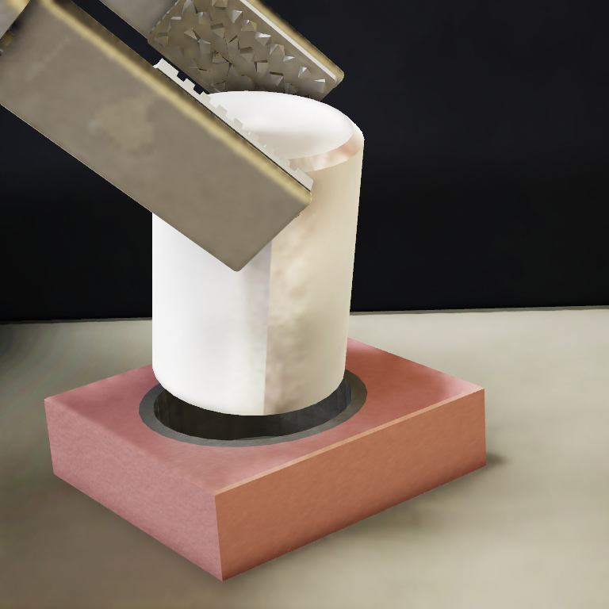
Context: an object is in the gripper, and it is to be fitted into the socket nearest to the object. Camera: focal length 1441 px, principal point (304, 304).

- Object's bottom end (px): (248, 367)
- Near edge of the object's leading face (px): (251, 419)
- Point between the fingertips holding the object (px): (291, 165)
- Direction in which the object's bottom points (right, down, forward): [-0.05, 0.88, 0.47]
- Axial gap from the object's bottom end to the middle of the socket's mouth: 7 mm
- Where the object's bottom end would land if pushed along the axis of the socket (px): (251, 396)
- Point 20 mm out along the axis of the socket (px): (246, 317)
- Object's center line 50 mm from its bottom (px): (256, 167)
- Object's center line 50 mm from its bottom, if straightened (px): (231, 157)

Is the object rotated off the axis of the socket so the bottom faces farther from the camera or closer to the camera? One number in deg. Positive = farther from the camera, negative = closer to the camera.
9.2

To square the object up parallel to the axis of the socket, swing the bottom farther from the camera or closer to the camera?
Closer
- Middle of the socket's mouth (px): (253, 398)
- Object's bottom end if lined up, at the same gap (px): (250, 369)

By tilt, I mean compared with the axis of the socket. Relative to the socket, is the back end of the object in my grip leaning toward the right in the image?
Yes
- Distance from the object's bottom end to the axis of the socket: 1 mm
